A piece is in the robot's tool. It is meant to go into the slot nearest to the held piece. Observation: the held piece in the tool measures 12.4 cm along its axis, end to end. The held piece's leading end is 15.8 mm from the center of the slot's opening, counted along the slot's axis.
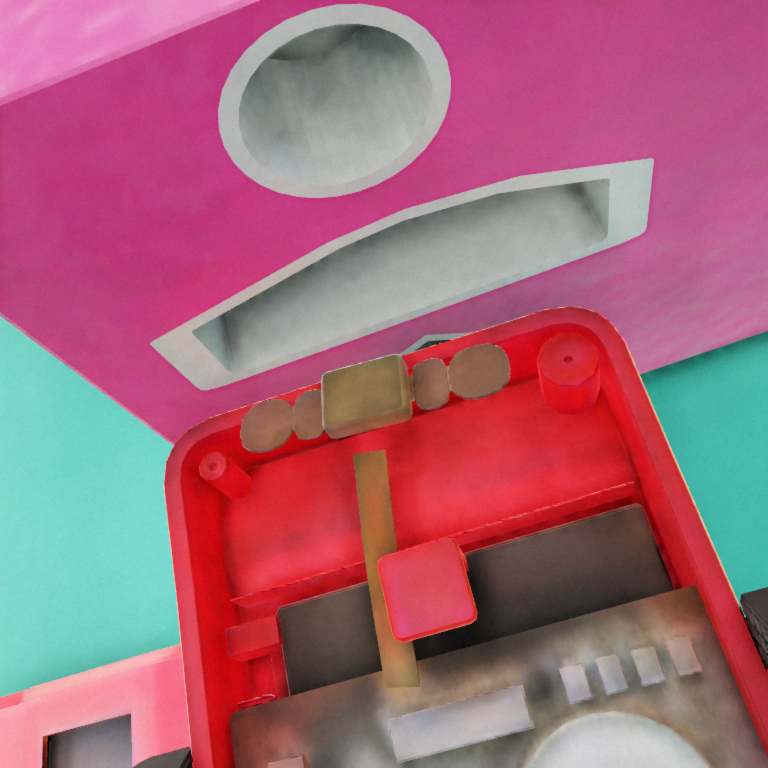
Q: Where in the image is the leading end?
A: (380,377)
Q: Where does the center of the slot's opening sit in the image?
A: (400,272)
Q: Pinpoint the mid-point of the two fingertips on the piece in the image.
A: (478,761)
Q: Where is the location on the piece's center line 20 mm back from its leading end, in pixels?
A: (415,514)
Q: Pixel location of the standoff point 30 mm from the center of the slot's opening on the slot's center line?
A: (461,454)
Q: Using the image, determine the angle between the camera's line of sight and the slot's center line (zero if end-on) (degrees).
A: 54.4
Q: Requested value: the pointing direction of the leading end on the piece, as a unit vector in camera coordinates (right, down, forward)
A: [-0.22, -0.86, 0.47]
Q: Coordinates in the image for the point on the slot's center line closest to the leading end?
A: (430,362)
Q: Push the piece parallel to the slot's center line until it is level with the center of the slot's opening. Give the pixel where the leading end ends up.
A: (354,286)
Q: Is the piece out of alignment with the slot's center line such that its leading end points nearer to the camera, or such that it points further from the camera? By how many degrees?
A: 0.4° nearer
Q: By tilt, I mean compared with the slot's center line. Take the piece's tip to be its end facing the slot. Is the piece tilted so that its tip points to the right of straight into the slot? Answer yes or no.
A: yes
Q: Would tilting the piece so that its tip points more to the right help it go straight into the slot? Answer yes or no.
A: no
